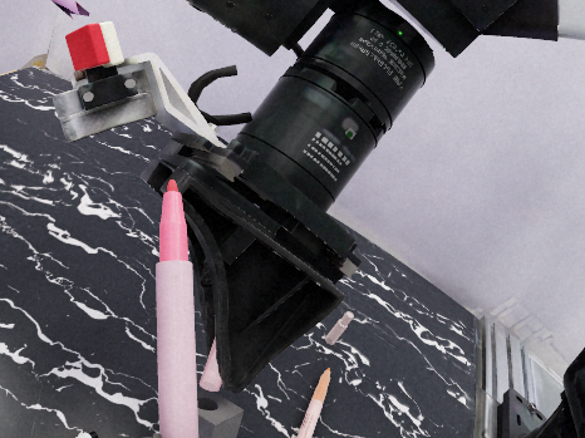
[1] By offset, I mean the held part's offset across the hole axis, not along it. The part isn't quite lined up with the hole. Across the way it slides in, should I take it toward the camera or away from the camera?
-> toward
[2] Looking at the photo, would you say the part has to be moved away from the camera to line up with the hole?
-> No
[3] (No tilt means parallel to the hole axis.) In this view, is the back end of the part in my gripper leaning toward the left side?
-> No
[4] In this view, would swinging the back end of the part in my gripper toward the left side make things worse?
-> No
